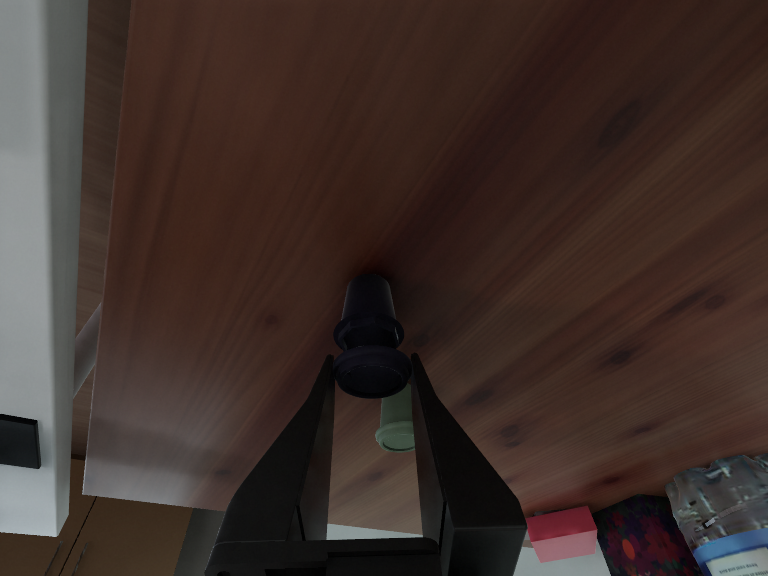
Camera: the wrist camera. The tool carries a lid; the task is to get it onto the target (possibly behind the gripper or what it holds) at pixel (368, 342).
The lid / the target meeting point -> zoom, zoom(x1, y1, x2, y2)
zoom(320, 290, 460, 430)
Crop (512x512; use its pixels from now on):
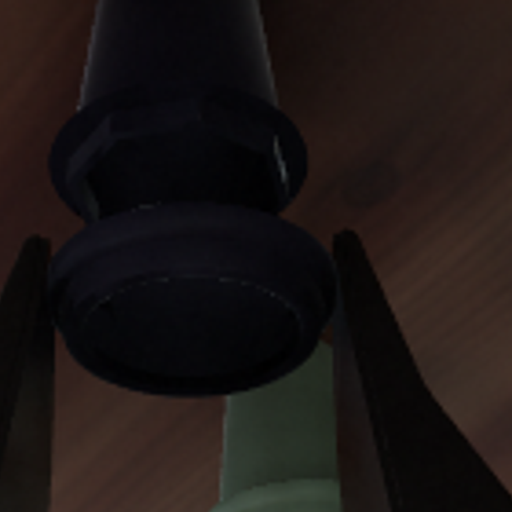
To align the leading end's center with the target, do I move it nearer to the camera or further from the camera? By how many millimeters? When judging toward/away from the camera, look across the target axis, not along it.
further, 5 mm
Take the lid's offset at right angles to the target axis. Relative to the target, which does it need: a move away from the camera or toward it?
away
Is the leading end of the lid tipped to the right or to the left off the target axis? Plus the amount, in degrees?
right, 0.6 degrees
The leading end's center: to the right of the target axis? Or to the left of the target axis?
right
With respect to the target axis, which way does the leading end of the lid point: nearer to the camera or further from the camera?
nearer
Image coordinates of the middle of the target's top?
[178, 193]
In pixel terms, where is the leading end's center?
[192, 285]
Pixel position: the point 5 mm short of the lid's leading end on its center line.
[192, 321]
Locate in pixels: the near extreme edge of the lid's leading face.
[191, 200]
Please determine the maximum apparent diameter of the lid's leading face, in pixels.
294 px
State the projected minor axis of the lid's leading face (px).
157 px
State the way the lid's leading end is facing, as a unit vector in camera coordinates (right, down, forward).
[-0.02, -0.73, 0.69]
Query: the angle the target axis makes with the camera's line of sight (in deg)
51.9 degrees
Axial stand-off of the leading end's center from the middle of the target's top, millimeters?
18 mm
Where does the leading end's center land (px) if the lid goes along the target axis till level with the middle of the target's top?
[190, 169]
